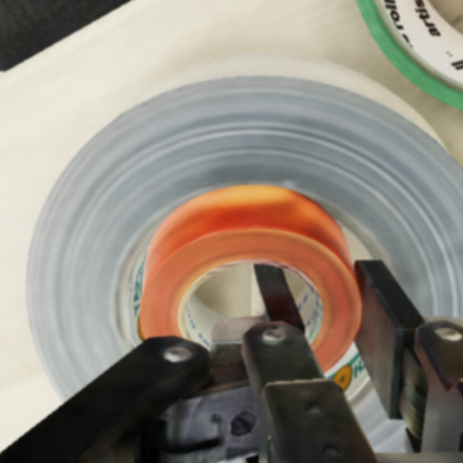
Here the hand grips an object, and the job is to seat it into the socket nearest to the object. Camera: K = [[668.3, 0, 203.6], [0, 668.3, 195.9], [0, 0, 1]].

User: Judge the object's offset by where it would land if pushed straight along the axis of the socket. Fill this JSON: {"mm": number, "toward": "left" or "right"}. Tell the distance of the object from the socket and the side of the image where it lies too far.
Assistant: {"mm": 3.9, "toward": "left"}
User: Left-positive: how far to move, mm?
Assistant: -3.9 mm
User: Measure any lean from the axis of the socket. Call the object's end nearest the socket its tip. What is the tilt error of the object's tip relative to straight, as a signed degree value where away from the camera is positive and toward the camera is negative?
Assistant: -10°
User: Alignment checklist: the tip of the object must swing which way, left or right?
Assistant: right
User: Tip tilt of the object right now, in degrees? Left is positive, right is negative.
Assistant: +10°
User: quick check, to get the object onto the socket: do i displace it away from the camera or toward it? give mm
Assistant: away from the camera, 19.0 mm
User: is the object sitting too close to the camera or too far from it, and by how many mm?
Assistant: too close to the camera, 19.0 mm
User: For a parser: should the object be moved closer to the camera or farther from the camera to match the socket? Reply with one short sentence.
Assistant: It should be moved farther from the camera.
